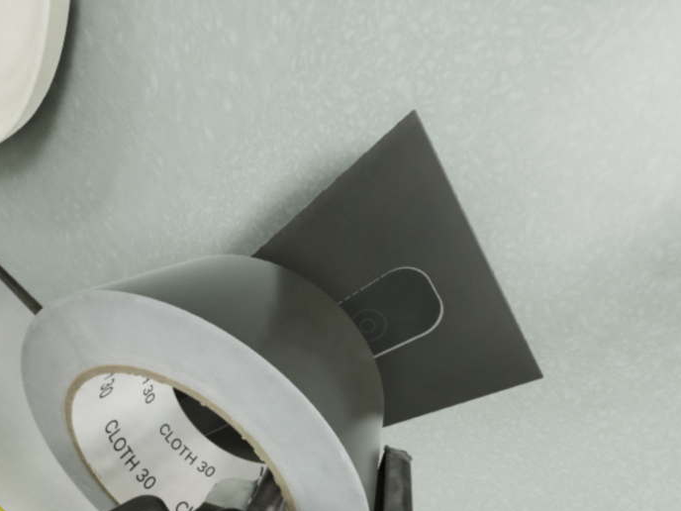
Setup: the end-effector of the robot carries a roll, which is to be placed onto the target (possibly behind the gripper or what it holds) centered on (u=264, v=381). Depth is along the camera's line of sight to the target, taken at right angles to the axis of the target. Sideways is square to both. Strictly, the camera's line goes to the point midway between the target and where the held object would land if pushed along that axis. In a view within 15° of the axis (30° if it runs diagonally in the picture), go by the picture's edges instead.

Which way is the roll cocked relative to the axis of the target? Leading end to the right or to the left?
Right
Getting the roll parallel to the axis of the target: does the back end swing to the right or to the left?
Right
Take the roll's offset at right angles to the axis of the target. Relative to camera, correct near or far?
Far
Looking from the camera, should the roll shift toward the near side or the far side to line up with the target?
Far side
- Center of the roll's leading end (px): x=242, y=396
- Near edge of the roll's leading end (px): x=313, y=282
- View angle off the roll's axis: 43°
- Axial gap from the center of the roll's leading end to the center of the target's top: 25 mm
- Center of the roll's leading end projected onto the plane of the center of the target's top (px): x=261, y=368
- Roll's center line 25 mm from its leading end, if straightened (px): x=215, y=435
